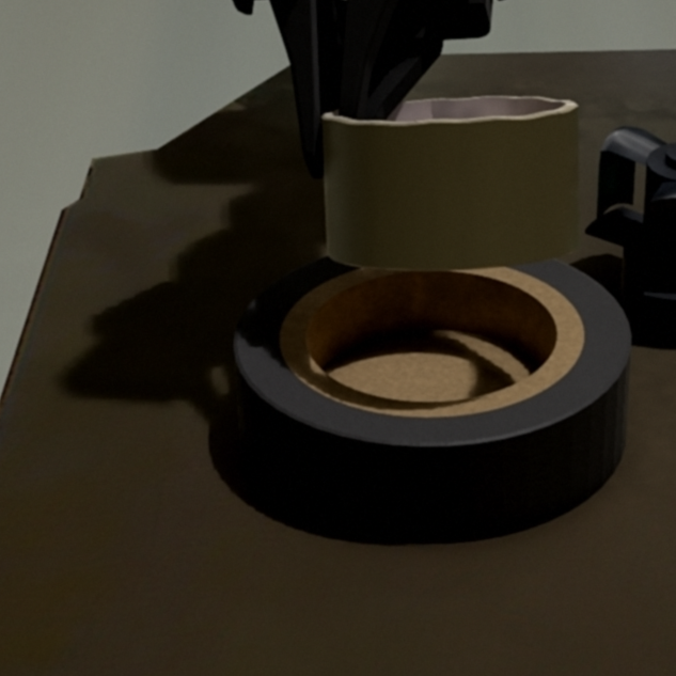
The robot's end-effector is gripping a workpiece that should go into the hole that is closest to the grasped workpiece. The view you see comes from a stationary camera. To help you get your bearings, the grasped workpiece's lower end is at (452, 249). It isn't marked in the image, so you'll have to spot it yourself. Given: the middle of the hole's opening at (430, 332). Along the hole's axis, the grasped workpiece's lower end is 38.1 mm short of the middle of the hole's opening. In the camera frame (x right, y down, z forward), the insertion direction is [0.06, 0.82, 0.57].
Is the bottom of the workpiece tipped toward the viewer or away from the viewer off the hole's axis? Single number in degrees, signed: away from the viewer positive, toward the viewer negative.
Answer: -20.1
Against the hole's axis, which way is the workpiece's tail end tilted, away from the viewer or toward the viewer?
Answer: away
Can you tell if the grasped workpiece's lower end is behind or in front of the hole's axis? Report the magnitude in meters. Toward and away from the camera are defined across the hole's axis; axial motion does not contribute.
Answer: in front, 0.0091 m
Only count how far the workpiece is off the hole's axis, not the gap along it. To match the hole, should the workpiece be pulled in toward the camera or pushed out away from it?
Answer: Pushed out
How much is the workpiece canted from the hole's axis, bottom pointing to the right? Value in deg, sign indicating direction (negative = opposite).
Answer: 1.2
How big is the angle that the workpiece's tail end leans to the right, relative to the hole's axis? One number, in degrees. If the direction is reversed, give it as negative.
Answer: -1.2
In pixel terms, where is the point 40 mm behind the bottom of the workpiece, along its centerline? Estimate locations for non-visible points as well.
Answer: (449, 130)
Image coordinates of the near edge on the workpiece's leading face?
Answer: (452, 270)
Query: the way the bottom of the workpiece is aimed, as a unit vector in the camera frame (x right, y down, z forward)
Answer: [0.05, 0.97, 0.25]
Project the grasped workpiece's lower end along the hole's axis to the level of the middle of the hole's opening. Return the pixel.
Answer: (452, 346)
